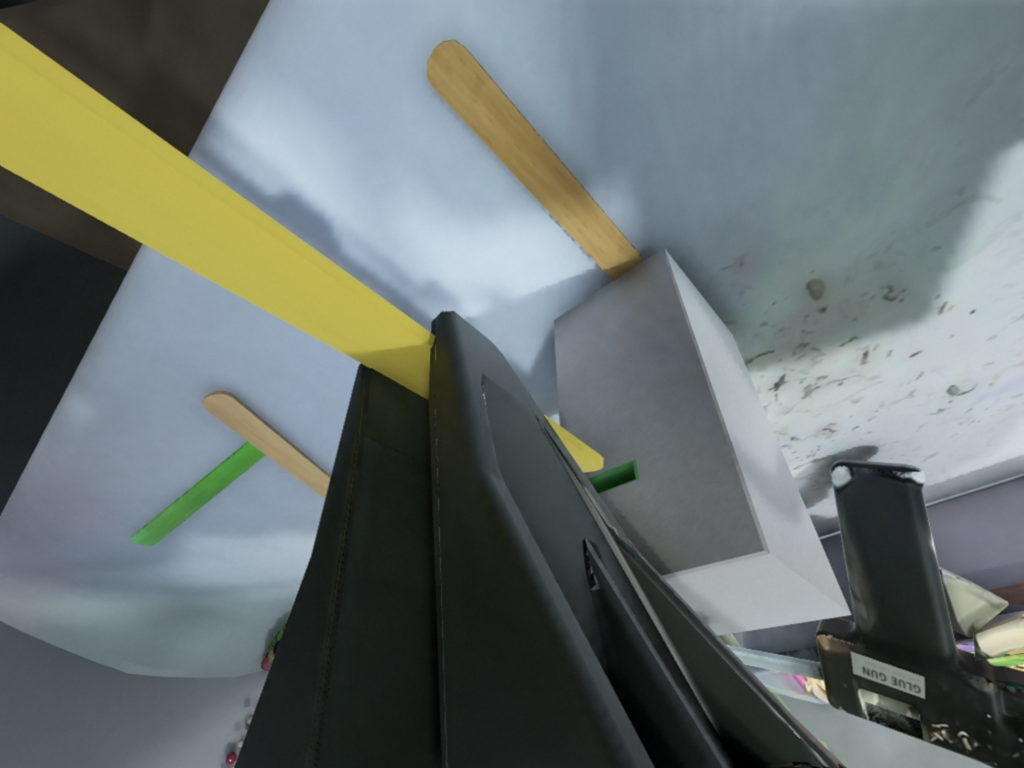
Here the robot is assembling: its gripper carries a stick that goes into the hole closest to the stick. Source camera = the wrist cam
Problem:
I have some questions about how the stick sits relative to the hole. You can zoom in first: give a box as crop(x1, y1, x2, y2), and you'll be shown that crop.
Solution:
crop(550, 430, 670, 550)
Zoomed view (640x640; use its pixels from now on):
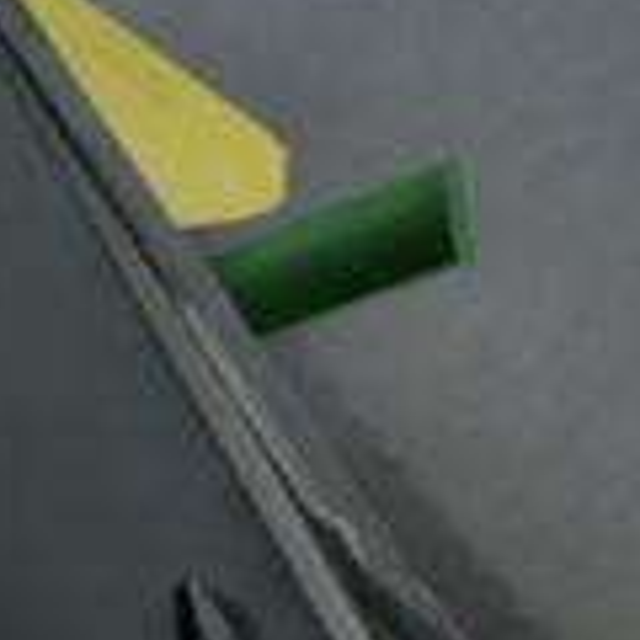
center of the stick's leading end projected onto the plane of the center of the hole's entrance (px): (300, 270)

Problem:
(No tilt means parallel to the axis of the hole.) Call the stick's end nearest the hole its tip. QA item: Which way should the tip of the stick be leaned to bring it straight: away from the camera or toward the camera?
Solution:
The tip should be leaned 12° toward the camera.

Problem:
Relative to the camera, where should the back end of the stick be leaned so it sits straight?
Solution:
Away from the camera
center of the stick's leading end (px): (197, 203)
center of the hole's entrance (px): (302, 271)
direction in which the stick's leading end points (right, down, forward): [0.58, 0.42, 0.70]

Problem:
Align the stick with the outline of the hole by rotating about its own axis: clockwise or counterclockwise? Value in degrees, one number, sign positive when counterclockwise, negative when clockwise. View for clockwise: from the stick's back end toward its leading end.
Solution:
12

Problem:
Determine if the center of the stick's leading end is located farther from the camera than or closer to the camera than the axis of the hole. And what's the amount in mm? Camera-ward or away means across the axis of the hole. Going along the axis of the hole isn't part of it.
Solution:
0 mm
